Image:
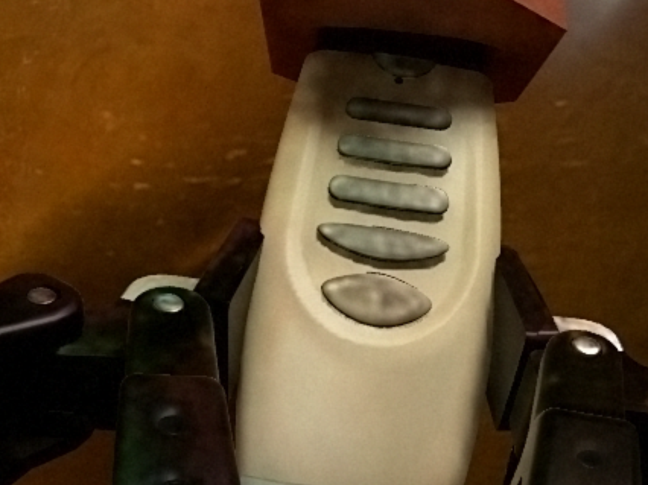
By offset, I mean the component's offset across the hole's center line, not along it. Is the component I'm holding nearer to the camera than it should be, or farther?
It's farther than it should be.
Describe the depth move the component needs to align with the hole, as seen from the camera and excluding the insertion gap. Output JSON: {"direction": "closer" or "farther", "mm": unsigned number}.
{"direction": "closer", "mm": 1.8}
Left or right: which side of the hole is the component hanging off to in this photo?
left
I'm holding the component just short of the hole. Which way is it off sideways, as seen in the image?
Left.
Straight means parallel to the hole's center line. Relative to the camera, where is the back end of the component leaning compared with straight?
Toward the camera
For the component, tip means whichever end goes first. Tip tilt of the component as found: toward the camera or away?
As found, the tip is tilted 15° away from the camera.
